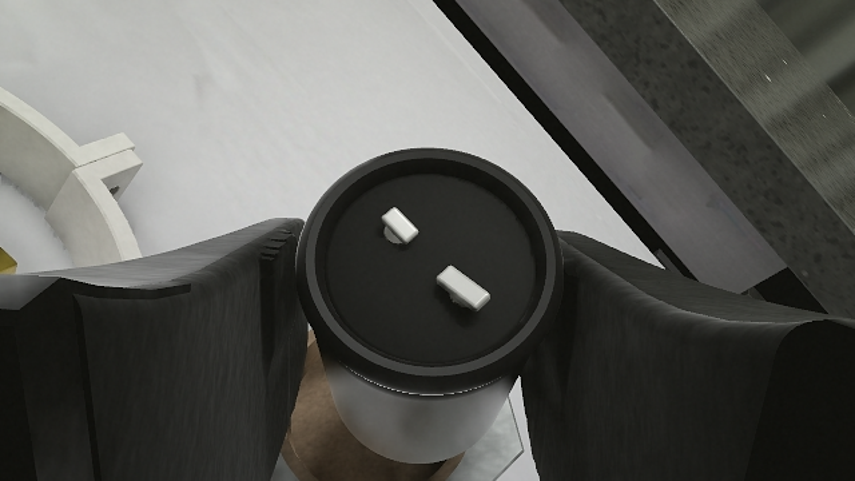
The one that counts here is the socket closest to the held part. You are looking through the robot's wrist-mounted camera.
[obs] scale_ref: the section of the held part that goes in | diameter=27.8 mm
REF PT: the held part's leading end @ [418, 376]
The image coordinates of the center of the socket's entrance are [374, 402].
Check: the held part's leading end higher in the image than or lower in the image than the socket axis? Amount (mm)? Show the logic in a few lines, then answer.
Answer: Leading end at [418, 376], socket at [374, 402]
Gap along the axis ≈ 9.8 mm
Pushed straight in, it lands at [415, 391]
Its miss has a component of 11.8 px toward the top of the picture
Scale that way ≈ 5.79 px/mm
Offset = 11.8 / 5.79 = 2.0 mm
Answer: 2.0 mm higher

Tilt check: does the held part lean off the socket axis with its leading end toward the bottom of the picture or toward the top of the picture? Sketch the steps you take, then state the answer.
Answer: Leading end at [418, 376]
30 mm back along its center line: [425, 305]
If it were straight, that would be at [431, 312]
The difference has a component of 6.9 px toward the top of the picture
At about 7.68 px/mm, that's 6.9 / 7.68 = 0.9 mm
Its tail end leans asin(0.9 / 30) = 2° that way, so its leading end points toward the bottom of the picture
Answer: down

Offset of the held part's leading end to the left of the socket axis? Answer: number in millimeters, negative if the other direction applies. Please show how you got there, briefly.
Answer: Leading end at [418, 376], socket at [374, 402]
Gap along the axis ≈ 9.8 mm
Pushed straight in, it lands at [415, 391]
Its miss has a component of 40.2 px to the right
Scale that way ≈ 5.81 px/mm
Offset = 40.2 / 5.81 = 6.9 mm
Answer: -6.9

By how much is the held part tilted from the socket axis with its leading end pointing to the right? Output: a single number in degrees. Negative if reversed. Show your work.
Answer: Leading end at [418, 376]
30 mm back along its center line: [425, 305]
If it were straight, that would be at [431, 312]
The difference has a component of 5.2 px to the left
At about 8.13 px/mm, that's 5.2 / 8.13 = 0.6 mm
Its tail end leans asin(0.6 / 30) = 1° that way, so its leading end points to the right
Answer: 1

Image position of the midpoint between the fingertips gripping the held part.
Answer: [425, 279]

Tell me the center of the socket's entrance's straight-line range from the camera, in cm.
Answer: 12.4 cm
